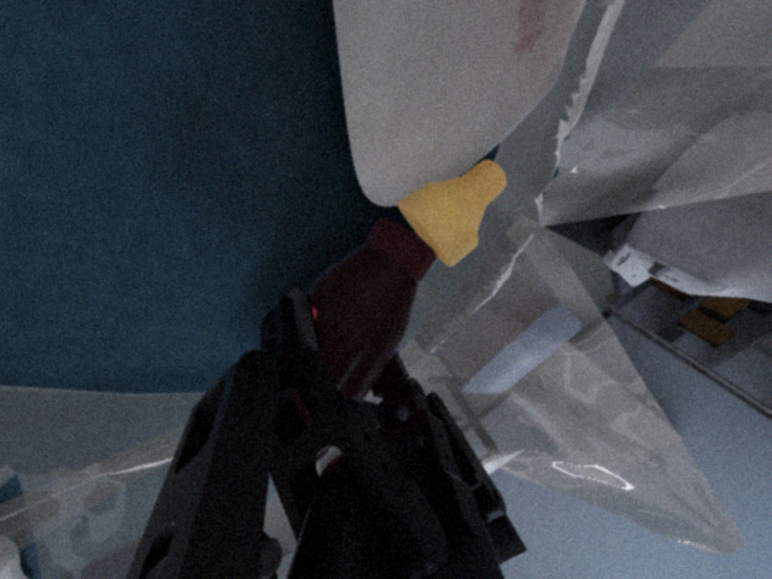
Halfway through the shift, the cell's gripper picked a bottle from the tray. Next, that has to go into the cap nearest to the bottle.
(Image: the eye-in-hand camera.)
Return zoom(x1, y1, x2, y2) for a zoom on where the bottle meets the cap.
zoom(190, 100, 520, 430)
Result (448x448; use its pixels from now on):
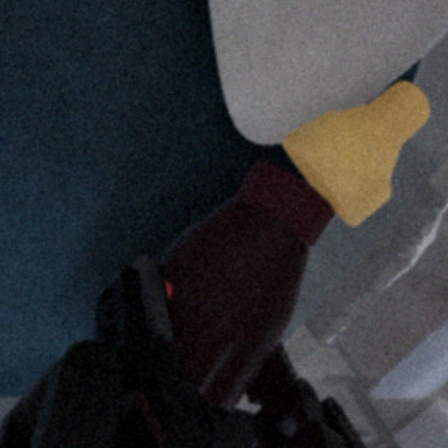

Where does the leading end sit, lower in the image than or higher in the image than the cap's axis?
higher

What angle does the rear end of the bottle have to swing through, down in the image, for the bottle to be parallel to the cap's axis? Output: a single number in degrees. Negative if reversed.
-15

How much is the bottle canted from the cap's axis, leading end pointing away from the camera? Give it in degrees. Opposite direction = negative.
+9

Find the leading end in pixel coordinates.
[295, 188]

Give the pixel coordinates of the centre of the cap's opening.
[316, 183]

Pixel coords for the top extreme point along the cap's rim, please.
[282, 143]

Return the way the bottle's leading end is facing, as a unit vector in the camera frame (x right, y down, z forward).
[0.56, -0.83, -0.01]

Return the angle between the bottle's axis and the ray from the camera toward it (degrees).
78 degrees

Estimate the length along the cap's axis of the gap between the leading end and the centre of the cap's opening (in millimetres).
6.7 mm

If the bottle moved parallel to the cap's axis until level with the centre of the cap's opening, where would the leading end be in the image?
[308, 177]
